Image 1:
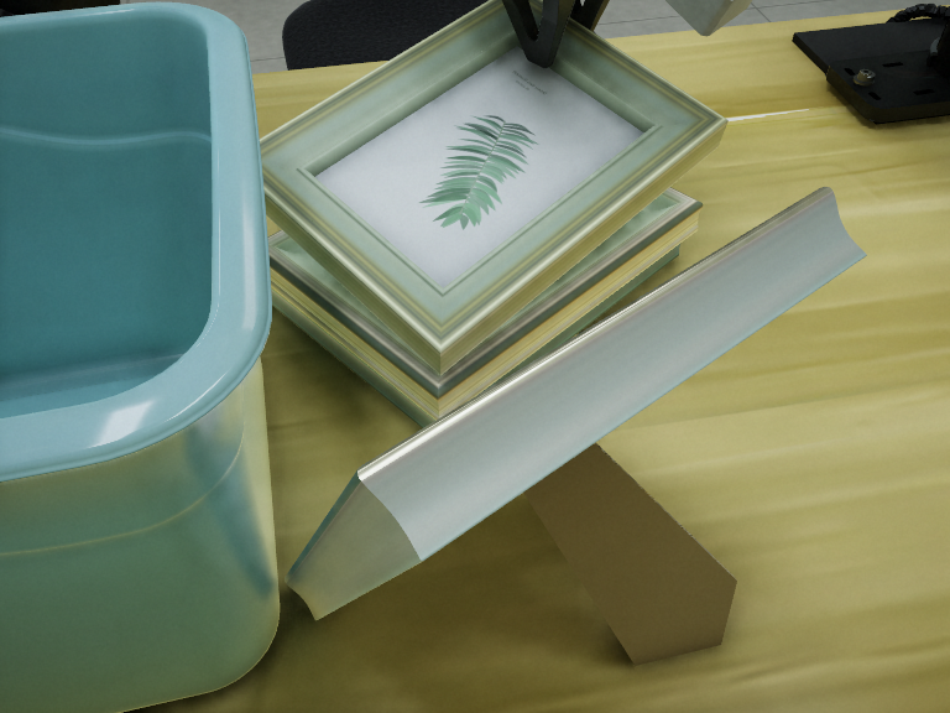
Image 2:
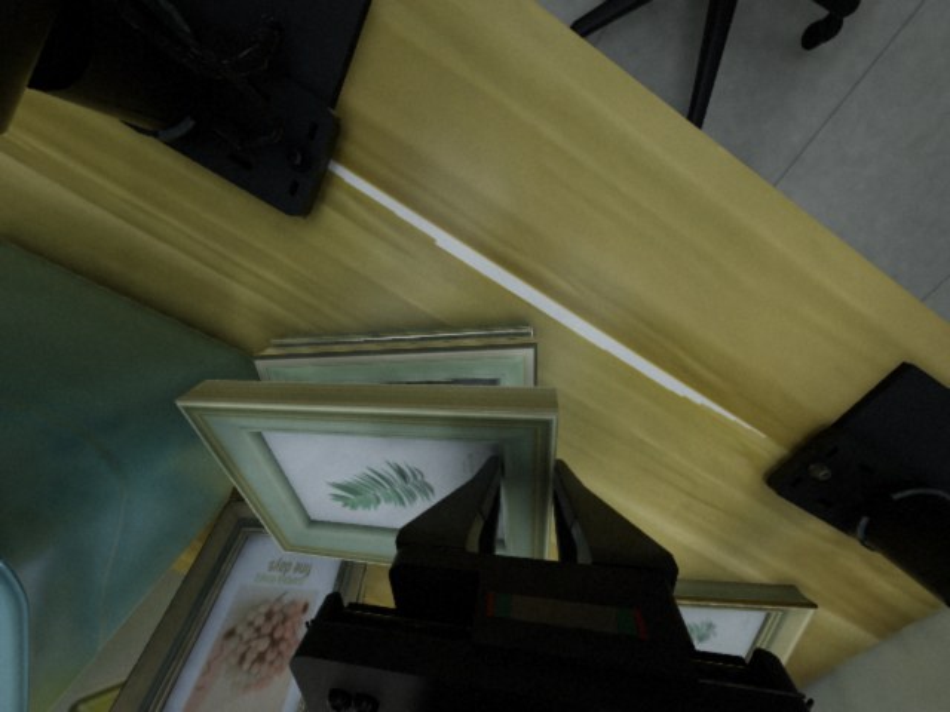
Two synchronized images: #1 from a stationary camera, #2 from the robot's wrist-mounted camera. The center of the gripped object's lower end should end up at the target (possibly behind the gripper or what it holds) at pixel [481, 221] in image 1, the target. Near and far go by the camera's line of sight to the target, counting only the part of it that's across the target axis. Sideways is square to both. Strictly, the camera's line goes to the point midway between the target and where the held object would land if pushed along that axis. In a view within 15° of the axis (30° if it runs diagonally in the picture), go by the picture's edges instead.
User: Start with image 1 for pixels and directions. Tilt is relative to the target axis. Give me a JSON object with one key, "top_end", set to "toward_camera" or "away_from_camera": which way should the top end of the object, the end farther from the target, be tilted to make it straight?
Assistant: {"top_end": "away_from_camera"}
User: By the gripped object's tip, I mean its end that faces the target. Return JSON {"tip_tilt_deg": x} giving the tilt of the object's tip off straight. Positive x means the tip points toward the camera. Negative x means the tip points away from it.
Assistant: {"tip_tilt_deg": -13}
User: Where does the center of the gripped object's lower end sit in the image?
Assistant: (483, 167)
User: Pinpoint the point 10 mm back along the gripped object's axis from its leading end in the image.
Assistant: (484, 152)
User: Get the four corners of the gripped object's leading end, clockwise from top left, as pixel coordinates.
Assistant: (234, 187), (514, 12), (717, 148), (440, 376)
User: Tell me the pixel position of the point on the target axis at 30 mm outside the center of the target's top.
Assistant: (480, 172)
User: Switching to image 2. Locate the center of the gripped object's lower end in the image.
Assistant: (393, 475)
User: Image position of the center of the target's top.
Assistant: (404, 443)
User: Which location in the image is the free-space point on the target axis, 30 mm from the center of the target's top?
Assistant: (392, 471)
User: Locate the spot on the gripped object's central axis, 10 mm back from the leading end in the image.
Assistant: (386, 489)
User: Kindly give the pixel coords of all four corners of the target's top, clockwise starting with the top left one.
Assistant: (250, 358), (536, 345), (535, 516), (301, 519)
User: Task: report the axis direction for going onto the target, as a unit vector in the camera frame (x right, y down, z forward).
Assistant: [0.04, -0.33, 0.94]
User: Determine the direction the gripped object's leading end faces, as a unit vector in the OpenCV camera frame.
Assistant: [0.15, -0.51, 0.85]
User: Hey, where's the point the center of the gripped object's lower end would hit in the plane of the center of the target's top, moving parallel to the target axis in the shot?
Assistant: (406, 444)
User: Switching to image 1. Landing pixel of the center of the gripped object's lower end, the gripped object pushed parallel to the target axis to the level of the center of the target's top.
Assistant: (483, 221)
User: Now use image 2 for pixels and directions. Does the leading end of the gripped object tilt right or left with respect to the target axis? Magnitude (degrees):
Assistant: 1° right
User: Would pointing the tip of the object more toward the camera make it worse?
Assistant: Yes
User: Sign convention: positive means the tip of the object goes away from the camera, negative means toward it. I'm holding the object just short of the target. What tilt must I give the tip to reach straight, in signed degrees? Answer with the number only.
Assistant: 13
